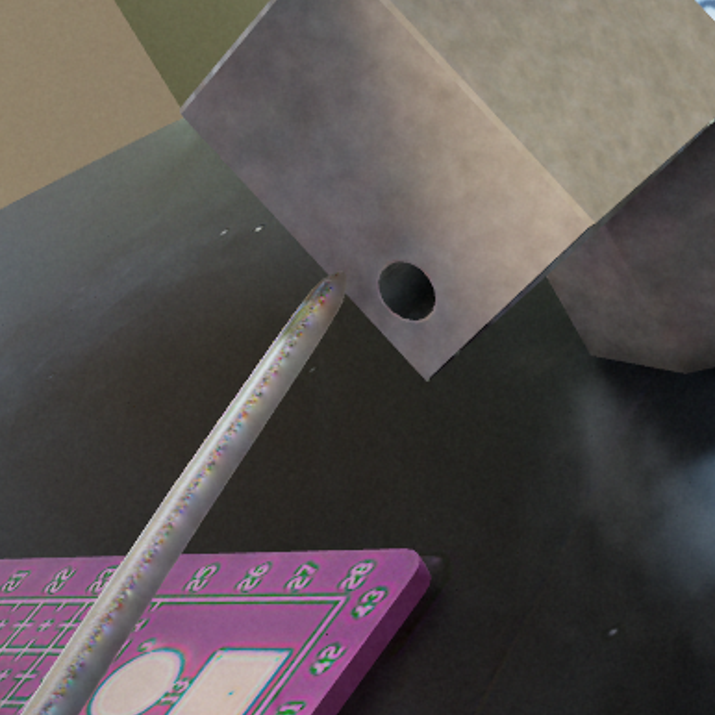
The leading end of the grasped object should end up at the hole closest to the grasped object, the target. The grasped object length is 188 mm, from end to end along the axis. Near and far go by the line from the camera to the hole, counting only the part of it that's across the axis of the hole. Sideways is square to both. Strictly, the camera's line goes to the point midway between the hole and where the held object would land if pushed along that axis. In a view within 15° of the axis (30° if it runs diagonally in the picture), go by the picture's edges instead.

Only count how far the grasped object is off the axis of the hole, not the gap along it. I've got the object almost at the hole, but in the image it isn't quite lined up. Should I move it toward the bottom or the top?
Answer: bottom
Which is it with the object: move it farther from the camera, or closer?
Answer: Move it closer to the camera, 1.6 mm.
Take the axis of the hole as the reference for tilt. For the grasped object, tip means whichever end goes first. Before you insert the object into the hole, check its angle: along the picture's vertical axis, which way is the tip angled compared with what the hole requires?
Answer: Up
